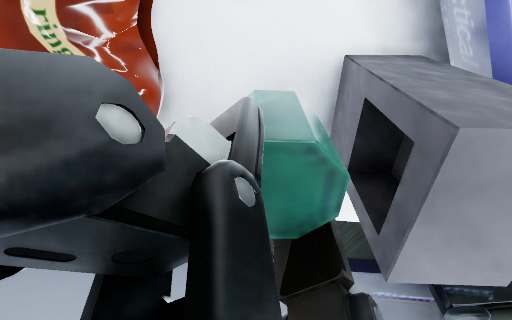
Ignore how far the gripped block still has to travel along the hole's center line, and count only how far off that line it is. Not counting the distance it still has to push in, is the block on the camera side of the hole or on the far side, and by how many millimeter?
On the camera side, 13.7 mm.

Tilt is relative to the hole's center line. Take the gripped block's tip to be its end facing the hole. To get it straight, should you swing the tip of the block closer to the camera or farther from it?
closer
